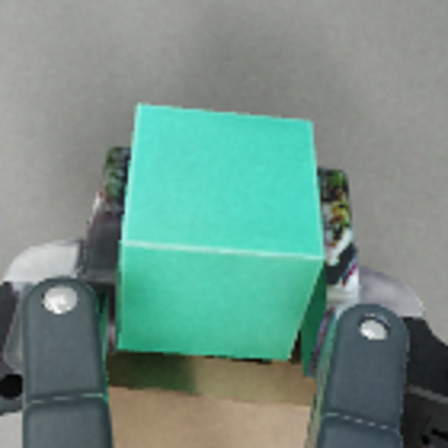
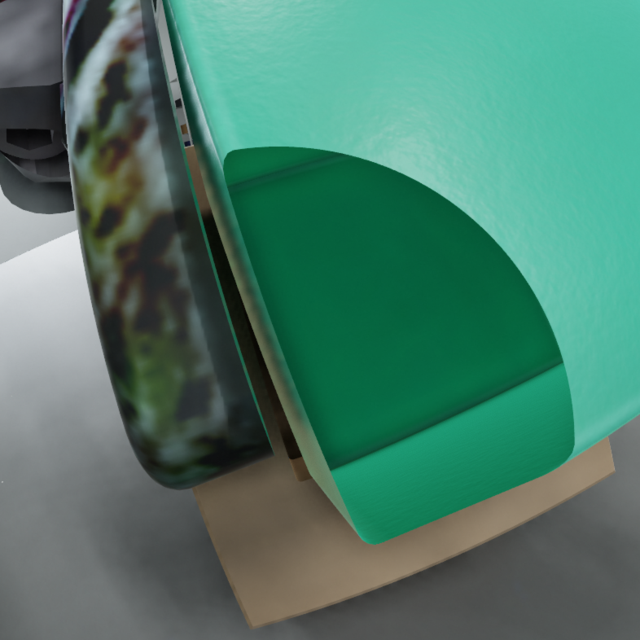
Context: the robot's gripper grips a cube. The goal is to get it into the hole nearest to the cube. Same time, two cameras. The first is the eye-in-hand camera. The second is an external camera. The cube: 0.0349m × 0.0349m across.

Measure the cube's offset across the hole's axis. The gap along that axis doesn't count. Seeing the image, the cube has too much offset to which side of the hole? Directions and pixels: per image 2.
The left
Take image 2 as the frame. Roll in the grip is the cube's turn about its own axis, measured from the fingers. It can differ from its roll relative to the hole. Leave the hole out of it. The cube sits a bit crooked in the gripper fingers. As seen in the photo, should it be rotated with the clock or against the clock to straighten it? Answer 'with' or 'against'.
with
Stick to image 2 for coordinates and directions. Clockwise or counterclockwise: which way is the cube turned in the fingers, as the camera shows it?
counterclockwise
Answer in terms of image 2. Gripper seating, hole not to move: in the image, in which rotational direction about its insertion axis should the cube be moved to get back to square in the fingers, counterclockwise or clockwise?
Clockwise
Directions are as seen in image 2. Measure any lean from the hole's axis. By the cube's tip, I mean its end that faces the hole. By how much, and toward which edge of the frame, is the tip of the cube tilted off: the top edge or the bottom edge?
6° toward the bottom edge
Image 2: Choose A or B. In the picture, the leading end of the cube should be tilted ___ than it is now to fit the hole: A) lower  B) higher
B
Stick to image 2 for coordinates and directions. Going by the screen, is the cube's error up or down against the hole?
The error is up on the screen.
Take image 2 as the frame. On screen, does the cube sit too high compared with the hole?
Yes
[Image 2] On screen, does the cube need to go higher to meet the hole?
No
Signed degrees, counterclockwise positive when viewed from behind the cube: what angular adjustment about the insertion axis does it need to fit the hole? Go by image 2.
-4
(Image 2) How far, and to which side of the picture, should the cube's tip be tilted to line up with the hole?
2° to the left
